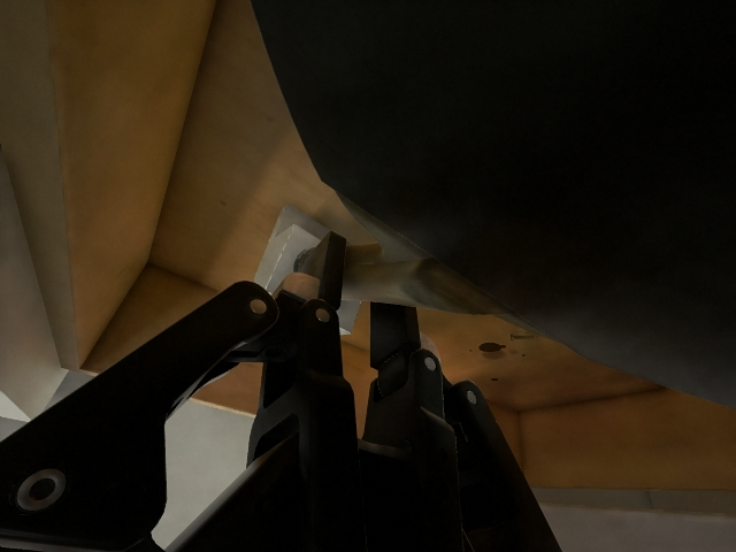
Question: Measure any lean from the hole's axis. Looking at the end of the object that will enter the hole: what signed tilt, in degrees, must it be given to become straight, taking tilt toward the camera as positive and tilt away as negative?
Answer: 11°

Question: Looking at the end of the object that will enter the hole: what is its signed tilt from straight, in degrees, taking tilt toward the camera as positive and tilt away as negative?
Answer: -11°

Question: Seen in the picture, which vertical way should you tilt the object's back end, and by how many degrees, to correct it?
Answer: Up, 8°
